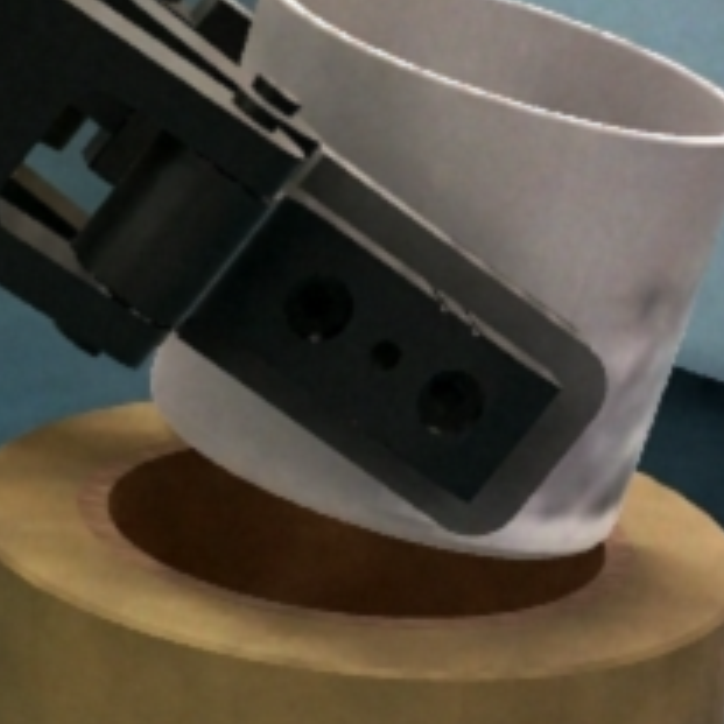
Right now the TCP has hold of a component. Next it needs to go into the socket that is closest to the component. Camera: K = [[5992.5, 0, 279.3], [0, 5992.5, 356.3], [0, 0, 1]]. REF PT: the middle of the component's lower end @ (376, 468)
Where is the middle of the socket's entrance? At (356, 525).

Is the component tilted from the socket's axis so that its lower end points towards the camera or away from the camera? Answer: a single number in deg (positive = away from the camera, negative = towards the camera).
-4

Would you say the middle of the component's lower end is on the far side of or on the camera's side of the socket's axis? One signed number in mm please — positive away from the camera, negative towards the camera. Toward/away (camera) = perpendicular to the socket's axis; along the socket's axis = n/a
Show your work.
Lower end at (376, 468), socket at (356, 525)
Gap along the axis ≈ 8.1 mm
Pushed straight in, it lands at (367, 544)
Its miss has a component of 17.7 px towards the camera
Scale that way ≈ 3.41 px/mm
Offset = 17.7 / 3.41 = 5.2 mm
Answer: -5.2

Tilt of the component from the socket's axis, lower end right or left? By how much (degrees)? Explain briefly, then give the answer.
Lower end at (376, 468)
30 mm back along its center line: (467, 188)
If it were straight, that would be at (409, 181)
The difference has a component of 58.5 px right
At about 10.2 px/mm, that's 58.5 / 10.2 = 5.7 mm
Its top leans asin(5.7 / 30) = 11° that way, so its lower end points left
Answer: left, 11°
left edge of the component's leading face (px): (147, 398)
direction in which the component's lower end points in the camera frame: [-0.29, 0.92, 0.25]
